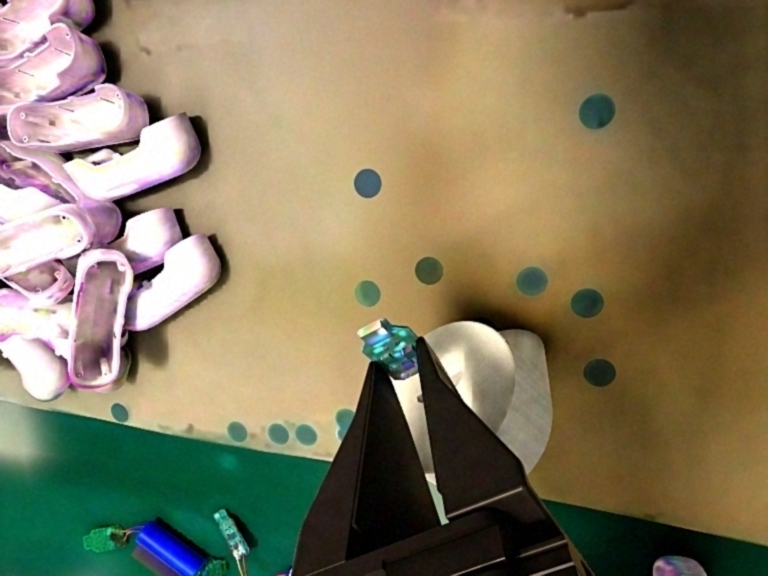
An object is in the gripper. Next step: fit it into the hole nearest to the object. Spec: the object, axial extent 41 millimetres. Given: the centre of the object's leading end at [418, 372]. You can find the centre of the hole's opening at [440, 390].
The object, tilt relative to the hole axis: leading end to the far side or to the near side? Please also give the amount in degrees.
Far side, 11.8°

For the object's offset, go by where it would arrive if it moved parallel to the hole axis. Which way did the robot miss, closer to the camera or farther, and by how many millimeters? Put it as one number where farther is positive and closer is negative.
-4 mm

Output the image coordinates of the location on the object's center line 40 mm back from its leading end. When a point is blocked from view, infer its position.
[370, 326]

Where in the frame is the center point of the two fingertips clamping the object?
[404, 358]

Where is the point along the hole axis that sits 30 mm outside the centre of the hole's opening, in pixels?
[398, 358]

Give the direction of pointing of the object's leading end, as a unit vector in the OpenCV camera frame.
[0.49, 0.54, 0.69]

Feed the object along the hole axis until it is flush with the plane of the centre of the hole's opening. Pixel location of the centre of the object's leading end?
[446, 393]
